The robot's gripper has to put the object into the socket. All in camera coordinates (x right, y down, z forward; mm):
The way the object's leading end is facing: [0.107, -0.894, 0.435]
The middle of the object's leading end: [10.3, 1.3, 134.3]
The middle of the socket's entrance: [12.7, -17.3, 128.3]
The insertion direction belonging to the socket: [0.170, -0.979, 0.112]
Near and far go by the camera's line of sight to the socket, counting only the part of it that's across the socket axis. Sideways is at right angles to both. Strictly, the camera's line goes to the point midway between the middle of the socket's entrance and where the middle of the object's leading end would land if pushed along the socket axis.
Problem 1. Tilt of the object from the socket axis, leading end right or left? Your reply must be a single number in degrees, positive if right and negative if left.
-4
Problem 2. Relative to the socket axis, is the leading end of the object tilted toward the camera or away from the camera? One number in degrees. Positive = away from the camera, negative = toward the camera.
19
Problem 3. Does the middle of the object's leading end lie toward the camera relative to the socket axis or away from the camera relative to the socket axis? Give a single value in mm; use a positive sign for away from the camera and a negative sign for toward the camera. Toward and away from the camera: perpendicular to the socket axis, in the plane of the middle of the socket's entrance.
8.1
